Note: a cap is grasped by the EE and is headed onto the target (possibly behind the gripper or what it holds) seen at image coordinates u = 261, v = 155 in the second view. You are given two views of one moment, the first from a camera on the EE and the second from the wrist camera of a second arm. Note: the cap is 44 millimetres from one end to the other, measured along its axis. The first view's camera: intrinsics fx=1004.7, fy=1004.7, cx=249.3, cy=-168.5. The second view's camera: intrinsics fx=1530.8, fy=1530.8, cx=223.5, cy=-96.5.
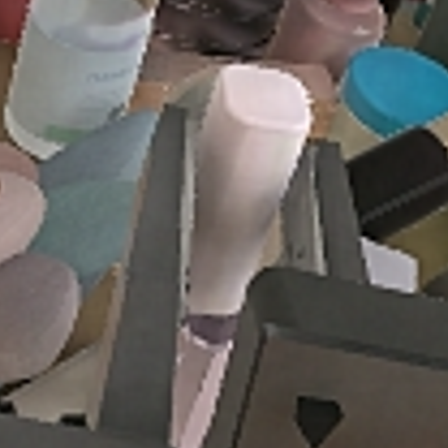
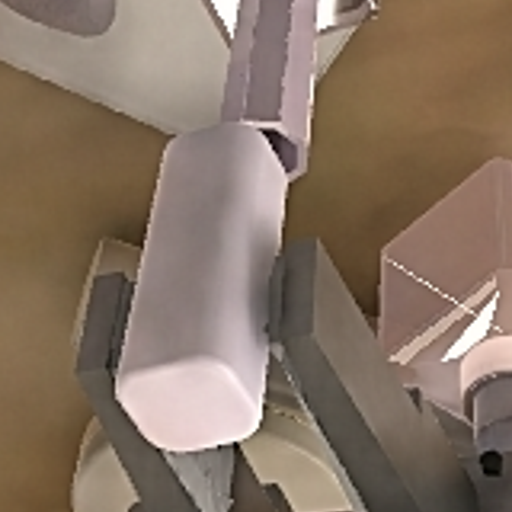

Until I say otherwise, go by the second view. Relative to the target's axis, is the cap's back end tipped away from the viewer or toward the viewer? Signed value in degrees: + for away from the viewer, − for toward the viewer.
-0.7
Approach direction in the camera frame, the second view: [0.11, -0.55, 0.83]
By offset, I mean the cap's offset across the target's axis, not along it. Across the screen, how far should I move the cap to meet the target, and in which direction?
5.0 mm to the right
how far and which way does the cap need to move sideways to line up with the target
5.0 mm right
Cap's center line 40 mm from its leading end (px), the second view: (190, 386)
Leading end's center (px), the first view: (199, 279)
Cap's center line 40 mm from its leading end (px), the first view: (260, 109)
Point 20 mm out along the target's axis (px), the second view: (249, 254)
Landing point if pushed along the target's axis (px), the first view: (192, 298)
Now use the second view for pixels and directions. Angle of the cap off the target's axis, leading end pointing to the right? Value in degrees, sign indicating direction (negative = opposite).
0.4
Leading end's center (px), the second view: (225, 166)
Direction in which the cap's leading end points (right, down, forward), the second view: [0.11, -0.54, 0.84]
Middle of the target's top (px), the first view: (212, 318)
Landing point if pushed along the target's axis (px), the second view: (229, 142)
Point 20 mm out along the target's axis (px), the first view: (241, 239)
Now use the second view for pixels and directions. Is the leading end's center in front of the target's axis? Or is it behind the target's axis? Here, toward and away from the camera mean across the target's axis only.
In front
